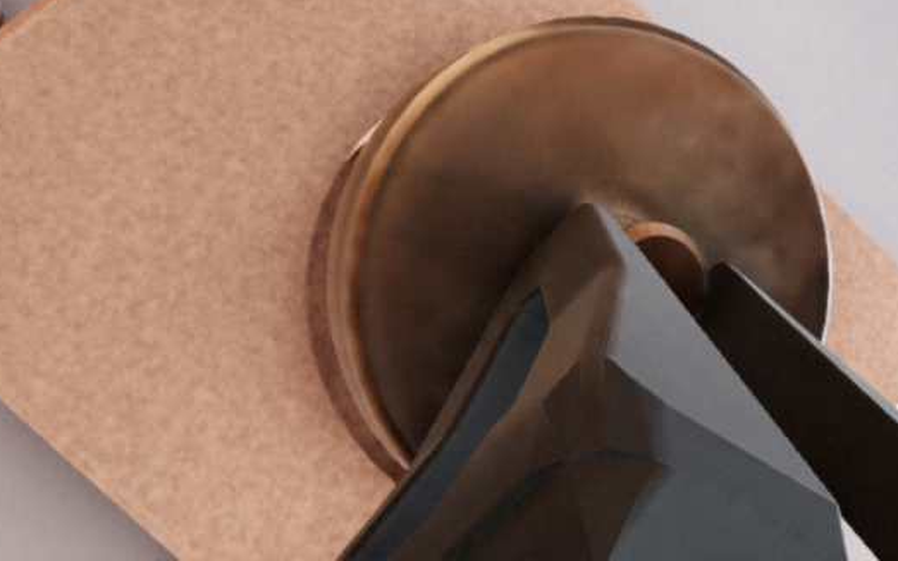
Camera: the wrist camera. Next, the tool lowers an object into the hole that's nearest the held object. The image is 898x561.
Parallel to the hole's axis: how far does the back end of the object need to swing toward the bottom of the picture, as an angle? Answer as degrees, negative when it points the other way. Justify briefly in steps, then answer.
Leading end at (572, 274)
10 mm back along its center line: (600, 278)
If it were straight, that would be at (599, 263)
The difference has a component of 14.4 px toward the bottom of the picture
At about 7.59 px/mm, that's 14.4 / 7.59 = 1.9 mm
Its back end leans asin(1.9 / 10) = 11° that way, so its leading end points toward the top of the picture
So: -11
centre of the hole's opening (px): (539, 290)
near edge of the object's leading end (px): (338, 367)
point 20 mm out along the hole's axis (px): (588, 270)
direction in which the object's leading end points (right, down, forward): [-0.38, 0.05, 0.93]
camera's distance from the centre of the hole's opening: 18.1 cm
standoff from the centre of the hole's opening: 14.1 mm
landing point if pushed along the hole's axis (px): (539, 288)
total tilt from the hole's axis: 11 degrees
